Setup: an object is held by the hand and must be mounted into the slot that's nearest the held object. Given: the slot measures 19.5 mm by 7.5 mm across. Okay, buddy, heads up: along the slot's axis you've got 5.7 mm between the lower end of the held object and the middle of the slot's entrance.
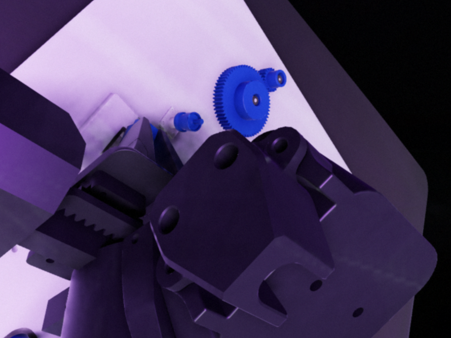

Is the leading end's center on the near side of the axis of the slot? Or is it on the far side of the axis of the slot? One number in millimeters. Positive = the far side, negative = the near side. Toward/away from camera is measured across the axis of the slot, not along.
2
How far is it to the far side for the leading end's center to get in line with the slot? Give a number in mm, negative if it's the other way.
-2
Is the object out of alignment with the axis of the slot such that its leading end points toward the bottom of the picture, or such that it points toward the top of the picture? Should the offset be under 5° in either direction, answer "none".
Down
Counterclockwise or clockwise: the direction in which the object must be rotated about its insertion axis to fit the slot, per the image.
clockwise
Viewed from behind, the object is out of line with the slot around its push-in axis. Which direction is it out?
Counterclockwise
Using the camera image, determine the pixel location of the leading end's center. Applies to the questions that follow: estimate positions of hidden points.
(125, 140)
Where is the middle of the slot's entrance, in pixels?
(118, 145)
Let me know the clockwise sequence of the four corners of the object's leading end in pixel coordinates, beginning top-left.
(127, 125), (135, 131), (124, 155), (116, 149)
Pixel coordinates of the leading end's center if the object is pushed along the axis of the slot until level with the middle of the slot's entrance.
(121, 140)
